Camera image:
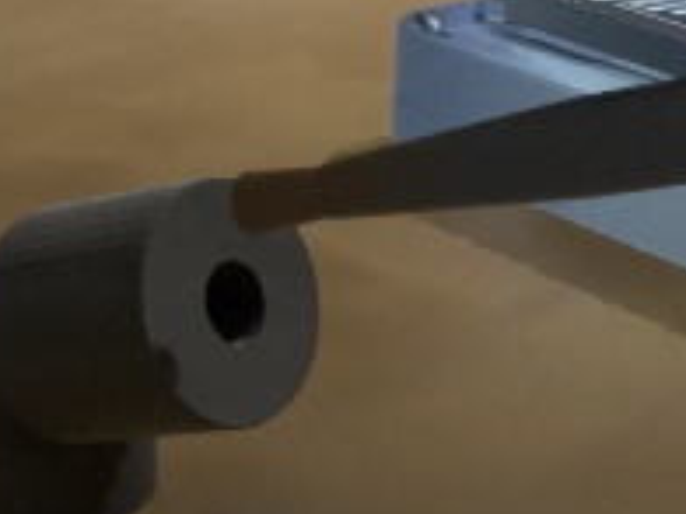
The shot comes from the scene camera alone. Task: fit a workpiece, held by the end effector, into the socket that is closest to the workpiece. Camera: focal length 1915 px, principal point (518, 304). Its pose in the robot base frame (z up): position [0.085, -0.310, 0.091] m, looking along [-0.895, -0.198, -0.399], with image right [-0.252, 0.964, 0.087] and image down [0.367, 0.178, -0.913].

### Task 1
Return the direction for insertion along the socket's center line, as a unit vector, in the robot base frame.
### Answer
[-0.28, -0.88, -0.39]
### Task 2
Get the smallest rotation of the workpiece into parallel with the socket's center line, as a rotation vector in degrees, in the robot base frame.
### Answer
[0, 0, -1]
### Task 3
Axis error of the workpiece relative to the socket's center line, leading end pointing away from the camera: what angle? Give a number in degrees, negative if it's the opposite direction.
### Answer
-1
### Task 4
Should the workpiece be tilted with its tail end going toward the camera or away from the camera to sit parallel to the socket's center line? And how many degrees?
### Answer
Toward, 1°
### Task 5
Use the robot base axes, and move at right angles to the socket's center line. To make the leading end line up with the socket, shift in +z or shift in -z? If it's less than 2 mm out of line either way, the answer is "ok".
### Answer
-z
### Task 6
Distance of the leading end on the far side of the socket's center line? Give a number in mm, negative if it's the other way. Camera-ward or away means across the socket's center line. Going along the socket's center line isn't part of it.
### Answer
-2.9
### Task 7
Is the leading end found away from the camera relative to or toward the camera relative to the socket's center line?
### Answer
Toward
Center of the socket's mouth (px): (235, 302)
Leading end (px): (253, 204)
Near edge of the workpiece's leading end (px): (230, 207)
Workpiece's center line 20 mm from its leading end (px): (457, 170)
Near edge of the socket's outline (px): (205, 307)
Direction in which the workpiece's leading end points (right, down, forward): [-0.81, 0.09, 0.57]
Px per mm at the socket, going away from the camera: 8.6
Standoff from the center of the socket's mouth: 6.4 mm
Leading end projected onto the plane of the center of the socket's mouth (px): (195, 214)
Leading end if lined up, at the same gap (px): (293, 294)
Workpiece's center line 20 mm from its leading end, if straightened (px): (455, 168)
